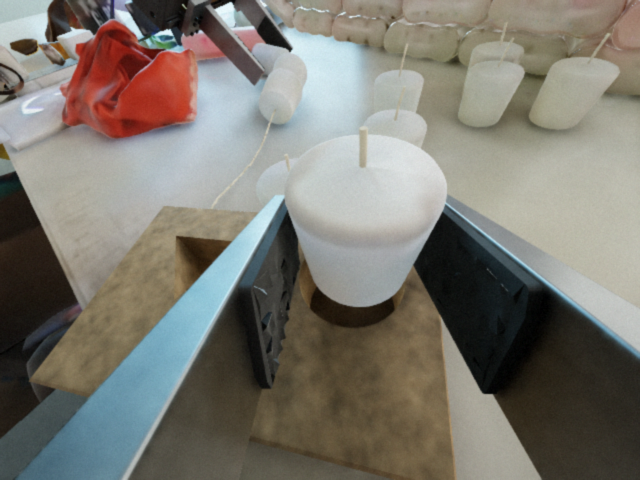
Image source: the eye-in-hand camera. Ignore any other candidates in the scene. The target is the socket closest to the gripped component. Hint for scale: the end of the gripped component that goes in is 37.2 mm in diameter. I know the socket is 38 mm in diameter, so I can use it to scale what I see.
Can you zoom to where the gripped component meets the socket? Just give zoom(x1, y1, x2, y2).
zoom(220, 80, 510, 370)
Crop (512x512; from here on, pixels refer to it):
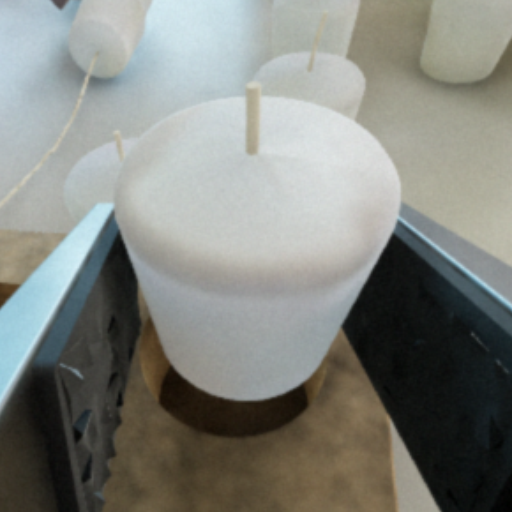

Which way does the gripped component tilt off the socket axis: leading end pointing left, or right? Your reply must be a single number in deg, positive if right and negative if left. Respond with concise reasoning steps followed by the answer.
Leading end at (241, 325)
50 mm back along its center line: (256, 89)
If it were straight, that would be at (247, 93)
The difference has a component of 9.1 px right
At about 9.01 px/mm, that's 9.1 / 9.01 = 1.0 mm
Its back end leans asin(1.0 / 50) = 1° that way, so its leading end points left
Answer: -1

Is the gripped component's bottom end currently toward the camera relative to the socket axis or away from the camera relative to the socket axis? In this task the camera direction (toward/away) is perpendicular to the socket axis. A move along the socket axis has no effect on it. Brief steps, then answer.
Leading end at (241, 325), socket at (231, 343)
Gap along the axis ≈ 2.7 mm
Pushed straight in, it lands at (241, 332)
Its miss has a component of 11.8 px away from the camera
Scale that way ≈ 4.23 px/mm
Offset = 11.8 / 4.23 = 2.8 mm
Answer: away

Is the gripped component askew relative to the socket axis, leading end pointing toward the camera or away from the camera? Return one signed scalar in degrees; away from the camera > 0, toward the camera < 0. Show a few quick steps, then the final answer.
If it were straight, the gripped component would be seen about 31° from end-on
It's seen about 32° from end-on
Its back end leans 32 - 31 = 1° away from the camera, so its leading end points toward the camera
Answer: -1
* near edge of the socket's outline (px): (229, 437)
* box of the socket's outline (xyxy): [139, 271, 328, 437]
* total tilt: 1°
